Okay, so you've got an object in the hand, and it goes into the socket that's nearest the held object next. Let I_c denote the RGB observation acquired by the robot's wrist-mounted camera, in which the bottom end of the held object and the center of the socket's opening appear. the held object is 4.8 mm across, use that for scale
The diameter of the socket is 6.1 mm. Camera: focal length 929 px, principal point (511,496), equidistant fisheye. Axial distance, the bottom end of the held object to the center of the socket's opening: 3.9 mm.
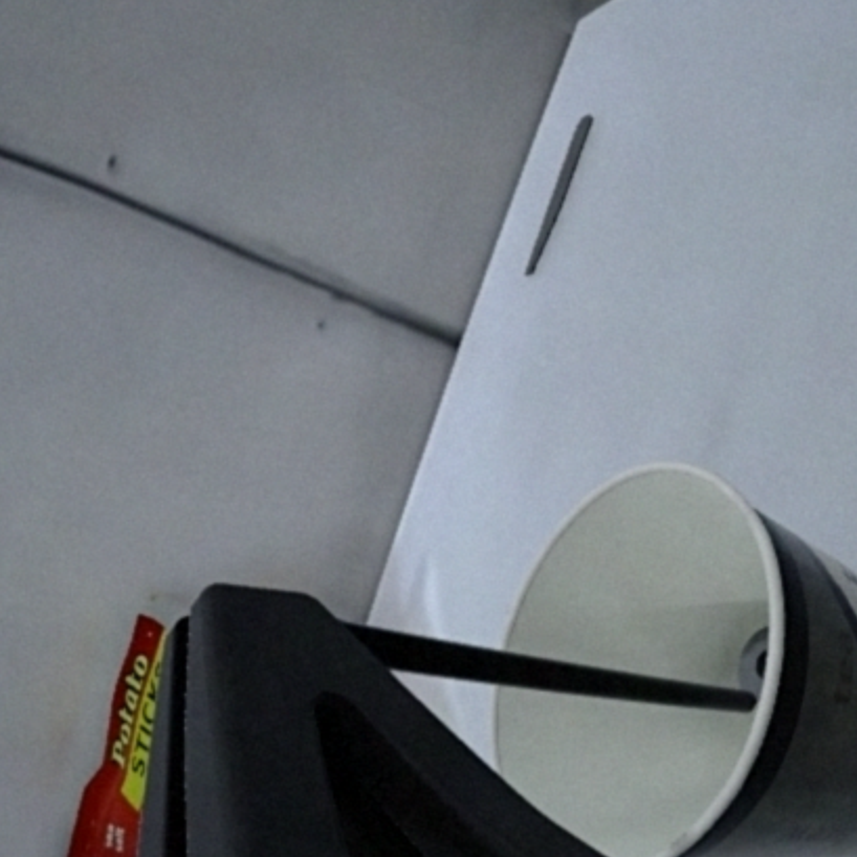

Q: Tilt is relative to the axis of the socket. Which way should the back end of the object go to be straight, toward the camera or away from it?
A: Away from the camera, by 20°.
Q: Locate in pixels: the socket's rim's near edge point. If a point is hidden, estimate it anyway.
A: (776,666)
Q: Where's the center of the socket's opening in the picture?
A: (766,664)
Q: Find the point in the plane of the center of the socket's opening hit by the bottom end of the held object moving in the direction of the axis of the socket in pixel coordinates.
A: (758,705)
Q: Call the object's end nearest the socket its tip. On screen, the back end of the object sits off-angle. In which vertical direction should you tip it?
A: Up
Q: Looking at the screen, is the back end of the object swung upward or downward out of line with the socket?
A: downward
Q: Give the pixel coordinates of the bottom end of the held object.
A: (745,702)
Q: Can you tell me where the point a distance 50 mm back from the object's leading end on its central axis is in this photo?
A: (609,684)
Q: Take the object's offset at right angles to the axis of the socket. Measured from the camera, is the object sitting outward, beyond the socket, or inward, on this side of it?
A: Inward
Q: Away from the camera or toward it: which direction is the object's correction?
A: Away from the camera.
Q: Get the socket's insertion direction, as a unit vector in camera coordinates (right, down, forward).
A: [0.83, 0.31, 0.46]
